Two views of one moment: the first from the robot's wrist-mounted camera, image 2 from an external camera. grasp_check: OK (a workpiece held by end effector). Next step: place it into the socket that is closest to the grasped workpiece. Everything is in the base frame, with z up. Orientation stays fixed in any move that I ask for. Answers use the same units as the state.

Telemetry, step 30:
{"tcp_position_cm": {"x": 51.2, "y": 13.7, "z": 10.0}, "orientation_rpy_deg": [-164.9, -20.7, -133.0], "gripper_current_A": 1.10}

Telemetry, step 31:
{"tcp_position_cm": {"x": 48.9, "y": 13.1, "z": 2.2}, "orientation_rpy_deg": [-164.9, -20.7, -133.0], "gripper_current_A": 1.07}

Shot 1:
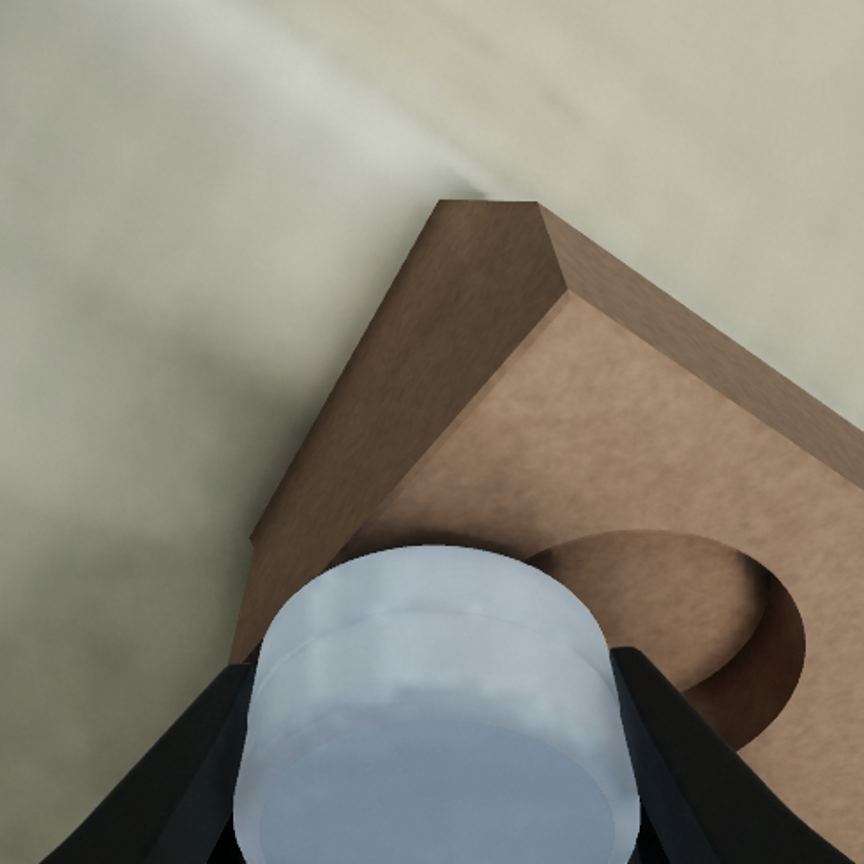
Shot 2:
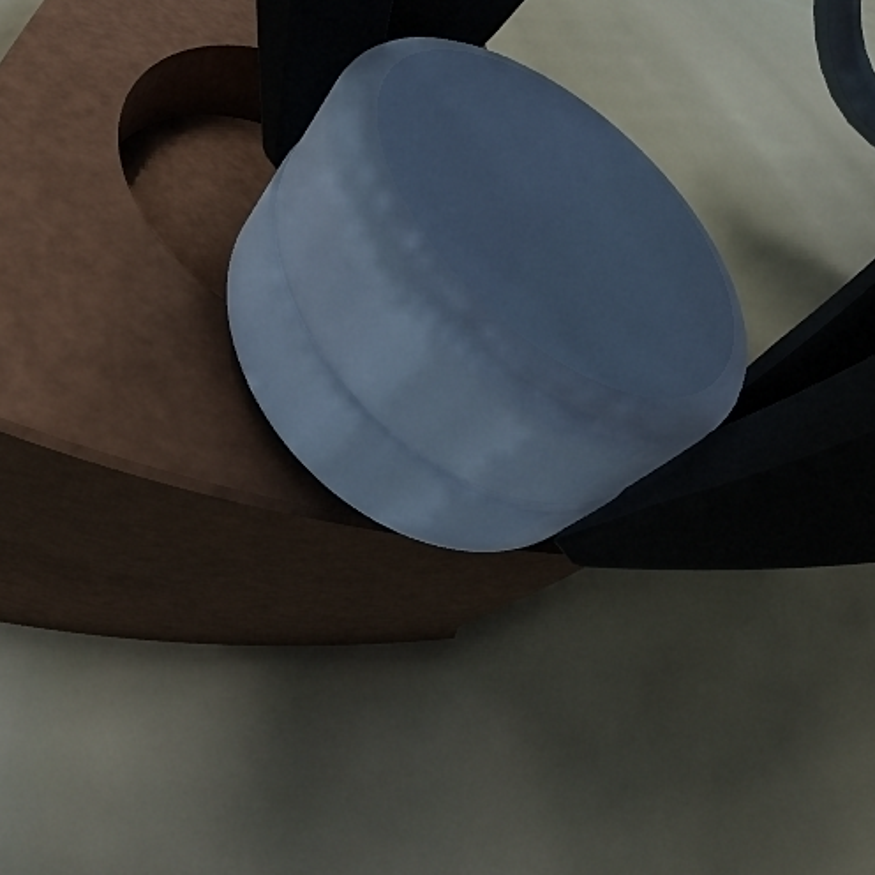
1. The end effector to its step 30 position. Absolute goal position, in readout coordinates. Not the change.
{"x": 51.2, "y": 13.7, "z": 10.0}
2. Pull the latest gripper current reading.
1.07 A
